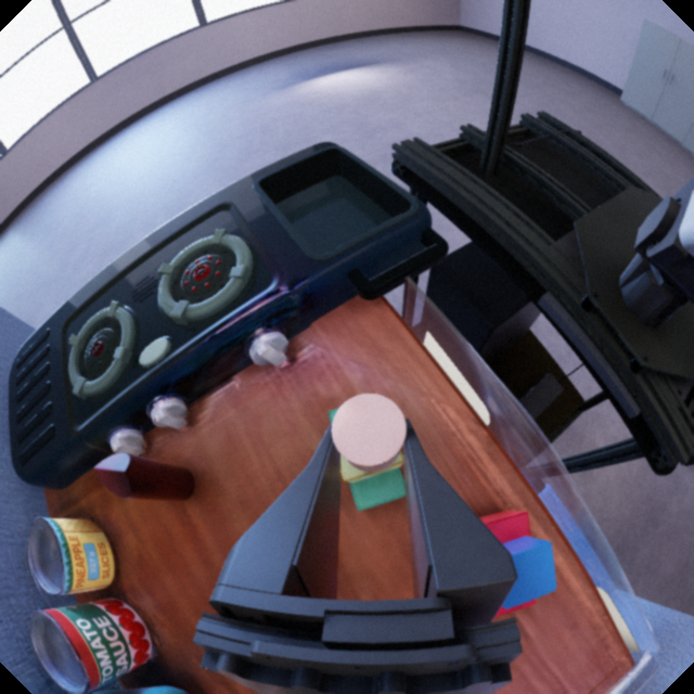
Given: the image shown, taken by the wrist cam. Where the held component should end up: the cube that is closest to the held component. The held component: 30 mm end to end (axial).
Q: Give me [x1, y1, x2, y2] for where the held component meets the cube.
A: [290, 360, 440, 510]
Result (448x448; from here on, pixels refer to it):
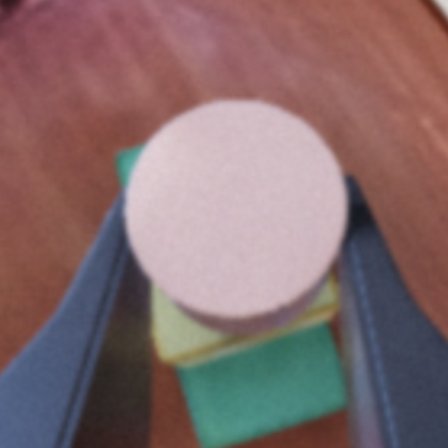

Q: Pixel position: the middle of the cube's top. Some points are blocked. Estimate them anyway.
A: (225, 254)

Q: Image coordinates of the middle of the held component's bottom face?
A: (243, 245)

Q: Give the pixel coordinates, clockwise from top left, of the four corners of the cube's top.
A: (108, 201), (284, 140), (346, 305), (162, 369)

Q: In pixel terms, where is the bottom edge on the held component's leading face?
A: (245, 335)

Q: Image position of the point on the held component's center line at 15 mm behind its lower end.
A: (240, 227)

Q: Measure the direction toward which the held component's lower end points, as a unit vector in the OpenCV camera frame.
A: [0.11, 0.45, 0.89]

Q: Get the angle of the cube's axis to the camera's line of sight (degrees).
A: 9

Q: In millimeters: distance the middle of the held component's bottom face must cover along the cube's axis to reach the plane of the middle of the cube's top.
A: Can't tell exactly when looking along the axis: roughly 2 to 18 mm. A look from the side would help.

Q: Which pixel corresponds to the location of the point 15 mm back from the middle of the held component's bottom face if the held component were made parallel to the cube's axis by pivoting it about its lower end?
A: (240, 229)

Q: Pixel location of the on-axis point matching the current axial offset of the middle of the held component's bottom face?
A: (223, 249)

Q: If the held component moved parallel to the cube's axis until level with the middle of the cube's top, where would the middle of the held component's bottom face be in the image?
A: (244, 250)

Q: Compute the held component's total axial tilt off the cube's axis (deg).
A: 1
